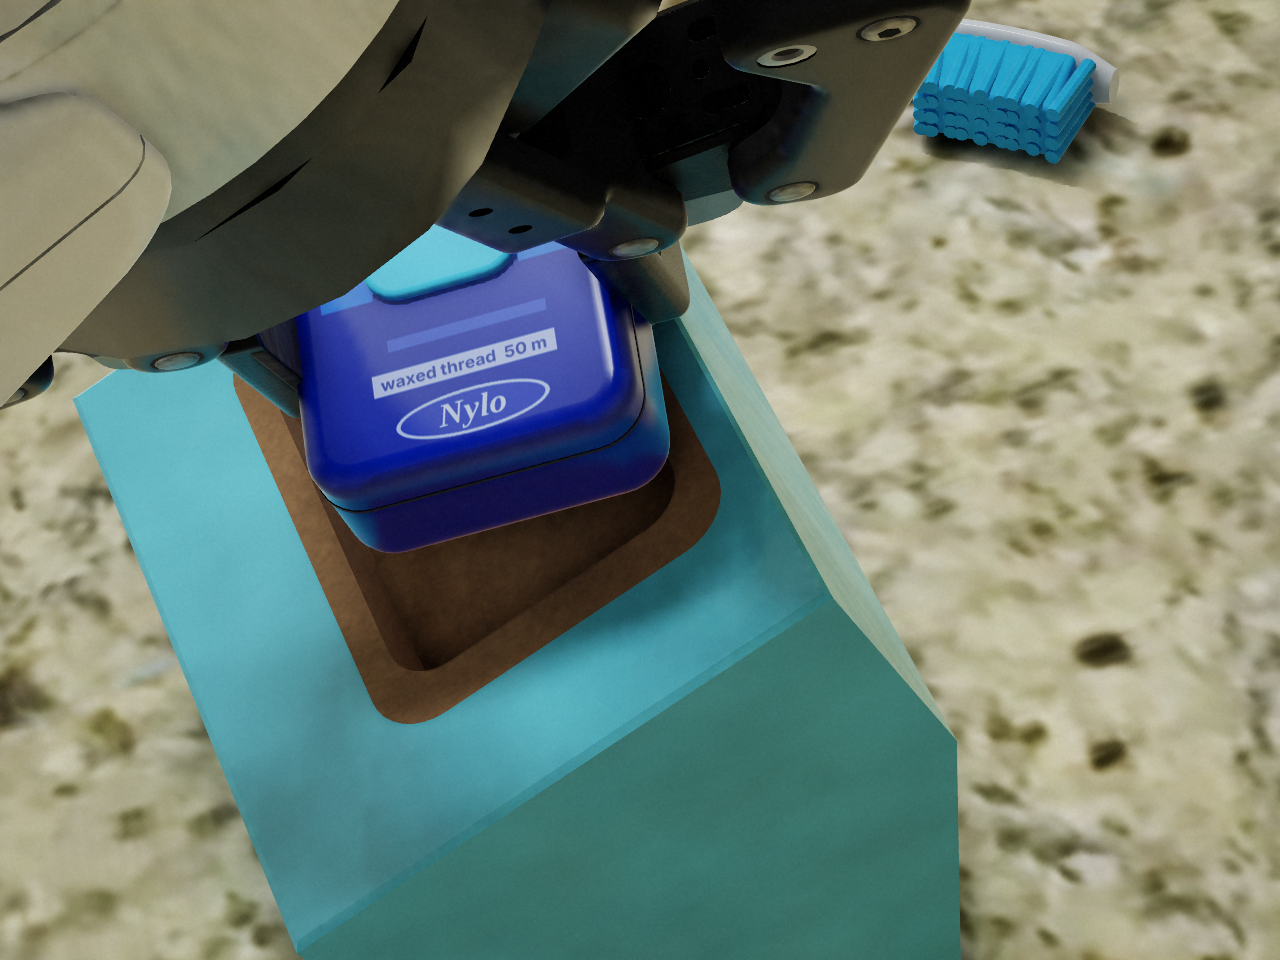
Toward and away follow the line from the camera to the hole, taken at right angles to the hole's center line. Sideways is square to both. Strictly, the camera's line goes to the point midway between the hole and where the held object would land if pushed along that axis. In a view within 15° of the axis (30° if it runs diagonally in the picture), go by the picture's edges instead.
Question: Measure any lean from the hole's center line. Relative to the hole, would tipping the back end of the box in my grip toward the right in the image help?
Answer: No

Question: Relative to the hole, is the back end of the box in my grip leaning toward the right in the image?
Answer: Yes

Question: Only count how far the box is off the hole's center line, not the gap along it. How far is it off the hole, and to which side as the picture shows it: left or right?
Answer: 10.7 mm to the right

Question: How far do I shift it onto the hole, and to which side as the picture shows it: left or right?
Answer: 10.7 mm to the left

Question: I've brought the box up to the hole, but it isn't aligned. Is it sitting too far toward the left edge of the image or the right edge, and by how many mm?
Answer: The right edge, 10.7 mm

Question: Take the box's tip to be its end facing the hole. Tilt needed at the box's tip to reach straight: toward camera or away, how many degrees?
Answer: Toward, 12°

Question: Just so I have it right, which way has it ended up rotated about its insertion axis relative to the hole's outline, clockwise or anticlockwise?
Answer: Clockwise
